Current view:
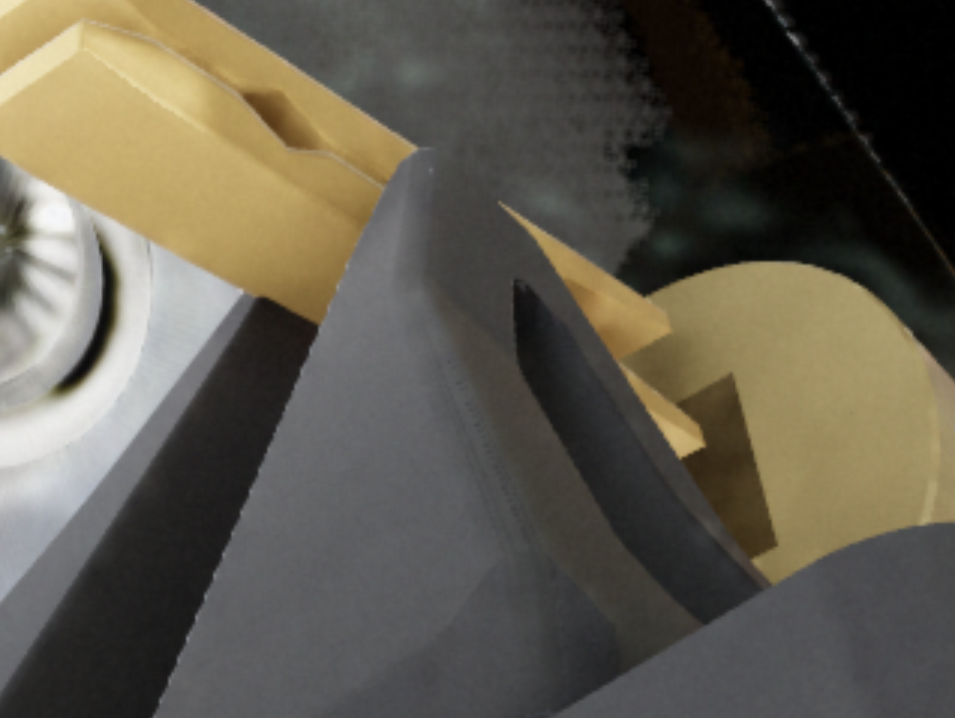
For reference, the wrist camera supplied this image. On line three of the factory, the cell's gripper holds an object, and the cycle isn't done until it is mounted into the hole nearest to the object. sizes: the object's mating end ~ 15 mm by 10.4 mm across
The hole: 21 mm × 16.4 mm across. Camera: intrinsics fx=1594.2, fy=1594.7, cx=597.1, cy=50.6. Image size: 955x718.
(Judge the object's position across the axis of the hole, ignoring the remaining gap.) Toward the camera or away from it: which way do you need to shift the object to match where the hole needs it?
Toward

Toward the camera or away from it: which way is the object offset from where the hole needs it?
Away

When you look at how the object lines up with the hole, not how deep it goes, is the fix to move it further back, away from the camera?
No

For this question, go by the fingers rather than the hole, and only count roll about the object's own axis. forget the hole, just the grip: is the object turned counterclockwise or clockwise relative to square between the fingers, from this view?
clockwise

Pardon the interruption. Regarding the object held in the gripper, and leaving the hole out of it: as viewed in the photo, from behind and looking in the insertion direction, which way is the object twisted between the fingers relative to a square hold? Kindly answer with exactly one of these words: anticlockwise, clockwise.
clockwise

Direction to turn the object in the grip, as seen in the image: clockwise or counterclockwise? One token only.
counterclockwise

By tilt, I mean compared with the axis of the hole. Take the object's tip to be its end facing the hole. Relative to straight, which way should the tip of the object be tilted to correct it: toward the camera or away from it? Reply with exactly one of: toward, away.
toward

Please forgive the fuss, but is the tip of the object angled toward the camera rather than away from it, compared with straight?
No

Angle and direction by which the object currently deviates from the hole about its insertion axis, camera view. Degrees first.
3° clockwise

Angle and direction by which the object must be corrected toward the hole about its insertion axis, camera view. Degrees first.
3° counterclockwise

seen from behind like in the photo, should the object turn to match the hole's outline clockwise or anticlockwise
anticlockwise

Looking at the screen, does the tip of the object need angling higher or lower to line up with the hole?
Lower

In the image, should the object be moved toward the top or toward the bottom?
Bottom
